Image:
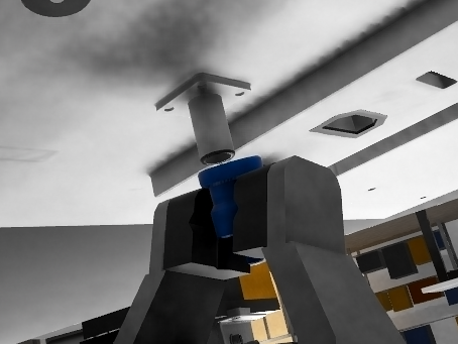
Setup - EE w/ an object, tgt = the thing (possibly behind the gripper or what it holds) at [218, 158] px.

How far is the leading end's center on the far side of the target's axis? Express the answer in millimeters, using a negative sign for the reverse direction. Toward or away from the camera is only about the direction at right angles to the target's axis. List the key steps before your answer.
Leading end at [228, 164], target at [218, 158]
Gap along the axis ≈ 4.0 mm
Pushed straight on, it lands at [224, 147]
Its miss has a component of 9.3 px towards the camera
Scale that way ≈ 1.42 px/mm
Offset = 9.3 / 1.42 = 6.5 mm
Final answer: -6.5

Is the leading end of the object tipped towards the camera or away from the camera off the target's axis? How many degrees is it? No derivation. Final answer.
14° towards

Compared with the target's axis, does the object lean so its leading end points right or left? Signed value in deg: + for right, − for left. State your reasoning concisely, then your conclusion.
Leading end at [228, 164]
20 mm back along its center line: [253, 252]
If it were straight, that would be at [250, 252]
The difference has a component of 3.7 px right
At about 4.69 px/mm, that's 3.7 / 4.69 = 0.8 mm
Its rear end leans asin(0.8 / 20) = 2° that way, so its leading end points left
Final answer: -2

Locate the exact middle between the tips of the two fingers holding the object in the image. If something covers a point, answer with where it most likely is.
[243, 180]

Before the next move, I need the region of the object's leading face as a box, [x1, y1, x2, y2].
[196, 154, 260, 173]

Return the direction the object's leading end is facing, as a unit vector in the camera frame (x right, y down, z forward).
[-0.28, -0.95, 0.13]

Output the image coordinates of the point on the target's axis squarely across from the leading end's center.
[222, 174]
